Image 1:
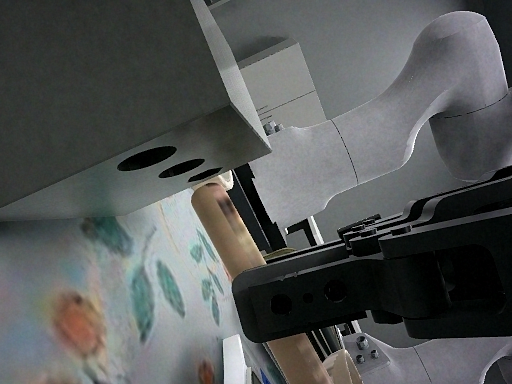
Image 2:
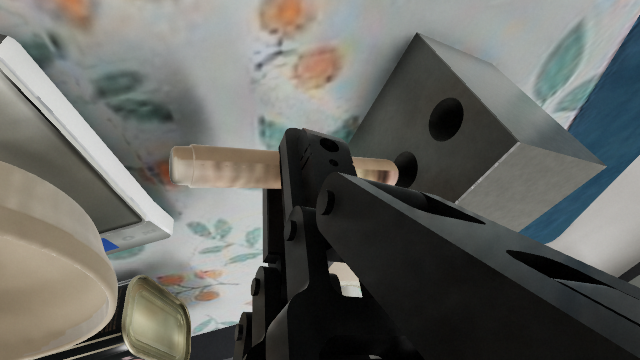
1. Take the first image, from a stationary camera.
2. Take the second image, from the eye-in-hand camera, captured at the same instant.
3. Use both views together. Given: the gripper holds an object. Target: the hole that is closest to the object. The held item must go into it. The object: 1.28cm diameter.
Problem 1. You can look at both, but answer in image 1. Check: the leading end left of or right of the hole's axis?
right

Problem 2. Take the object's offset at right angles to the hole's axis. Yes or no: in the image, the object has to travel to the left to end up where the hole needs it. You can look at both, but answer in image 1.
Yes

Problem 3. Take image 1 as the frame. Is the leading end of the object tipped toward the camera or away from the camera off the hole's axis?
away

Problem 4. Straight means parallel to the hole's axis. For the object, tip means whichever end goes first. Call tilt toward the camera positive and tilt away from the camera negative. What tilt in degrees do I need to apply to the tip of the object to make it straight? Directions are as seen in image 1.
+2.4°

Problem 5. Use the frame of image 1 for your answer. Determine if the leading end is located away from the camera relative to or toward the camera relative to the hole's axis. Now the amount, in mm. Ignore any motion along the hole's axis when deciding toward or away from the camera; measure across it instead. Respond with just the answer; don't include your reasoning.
toward, 1.6 mm

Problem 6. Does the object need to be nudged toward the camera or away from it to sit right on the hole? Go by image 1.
Away from it

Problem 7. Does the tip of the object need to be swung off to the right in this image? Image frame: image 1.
Yes.

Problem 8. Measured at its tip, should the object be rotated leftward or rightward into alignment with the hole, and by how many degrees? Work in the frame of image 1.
Rightward, 7.4°
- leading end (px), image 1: (202, 186)
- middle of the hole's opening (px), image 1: (181, 168)
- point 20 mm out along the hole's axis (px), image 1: (202, 221)
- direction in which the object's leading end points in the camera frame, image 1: [-0.49, -0.86, 0.12]
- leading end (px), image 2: (392, 175)
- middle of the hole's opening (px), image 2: (403, 170)
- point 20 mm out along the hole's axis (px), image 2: (366, 164)
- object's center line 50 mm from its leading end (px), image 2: (285, 170)
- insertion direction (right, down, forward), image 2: [0.89, 0.12, 0.44]
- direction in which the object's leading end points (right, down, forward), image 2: [0.85, 0.03, 0.53]
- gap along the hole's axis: 9.0 mm
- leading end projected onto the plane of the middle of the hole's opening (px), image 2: (408, 177)
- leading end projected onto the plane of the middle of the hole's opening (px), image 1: (193, 163)

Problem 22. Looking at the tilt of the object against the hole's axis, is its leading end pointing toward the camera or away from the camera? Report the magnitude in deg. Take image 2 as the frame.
away, 6.2 degrees
